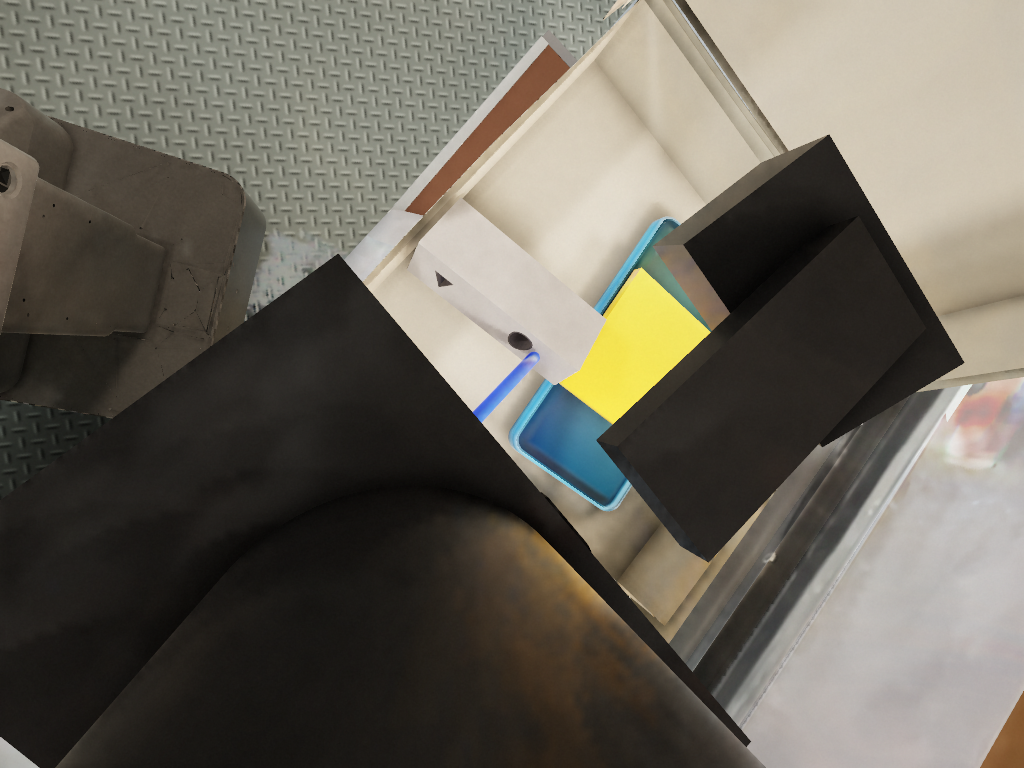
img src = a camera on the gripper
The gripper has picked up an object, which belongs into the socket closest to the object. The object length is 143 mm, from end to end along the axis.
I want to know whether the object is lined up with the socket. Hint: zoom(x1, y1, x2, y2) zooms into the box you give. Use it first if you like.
zoom(490, 320, 590, 420)
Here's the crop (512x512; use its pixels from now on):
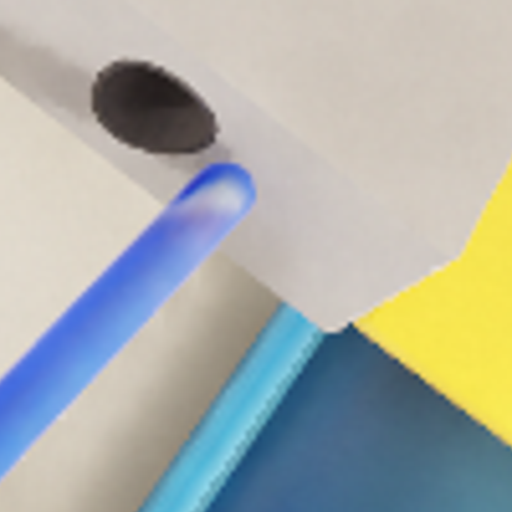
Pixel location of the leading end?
(233, 179)
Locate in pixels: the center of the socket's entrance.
(150, 112)
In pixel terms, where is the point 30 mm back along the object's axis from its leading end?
(52, 371)
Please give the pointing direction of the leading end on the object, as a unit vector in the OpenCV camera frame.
[0.54, -0.58, 0.61]
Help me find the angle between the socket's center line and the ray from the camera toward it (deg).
56°
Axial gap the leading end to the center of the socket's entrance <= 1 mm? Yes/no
Yes
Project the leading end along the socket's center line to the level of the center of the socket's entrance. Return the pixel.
(236, 175)
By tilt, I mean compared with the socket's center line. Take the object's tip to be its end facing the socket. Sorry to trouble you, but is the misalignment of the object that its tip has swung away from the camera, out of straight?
Yes
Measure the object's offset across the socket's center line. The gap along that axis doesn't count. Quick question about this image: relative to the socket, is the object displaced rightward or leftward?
It's displaced rightward.
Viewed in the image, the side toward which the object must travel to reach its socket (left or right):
Left
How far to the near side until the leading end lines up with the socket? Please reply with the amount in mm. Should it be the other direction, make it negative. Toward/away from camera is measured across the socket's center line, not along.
1
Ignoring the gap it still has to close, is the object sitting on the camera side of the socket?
No
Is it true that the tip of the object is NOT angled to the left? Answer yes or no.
yes
